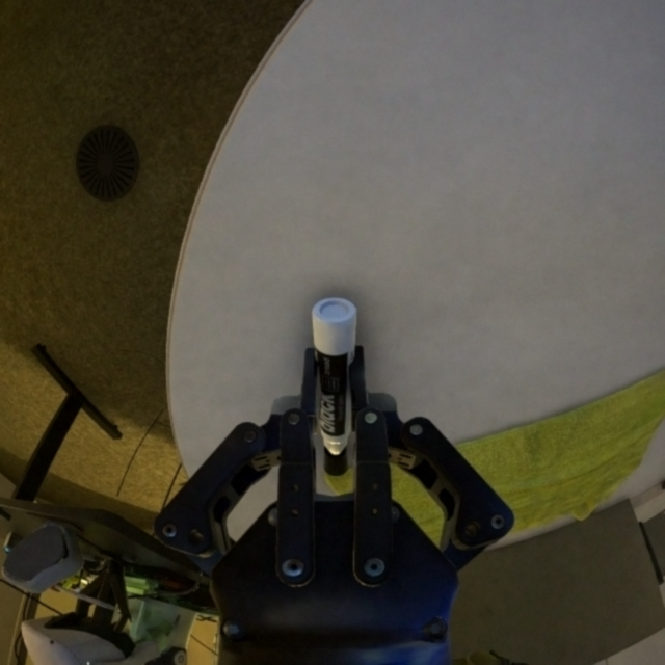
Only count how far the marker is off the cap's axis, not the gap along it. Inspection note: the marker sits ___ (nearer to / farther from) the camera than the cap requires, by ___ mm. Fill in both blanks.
Nearer to, 4.1 mm
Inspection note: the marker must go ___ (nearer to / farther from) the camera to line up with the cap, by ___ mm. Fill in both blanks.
Farther from, 4.1 mm
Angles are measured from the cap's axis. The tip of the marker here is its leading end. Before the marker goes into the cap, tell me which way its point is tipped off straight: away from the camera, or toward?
Away
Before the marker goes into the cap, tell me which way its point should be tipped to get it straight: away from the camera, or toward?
Toward
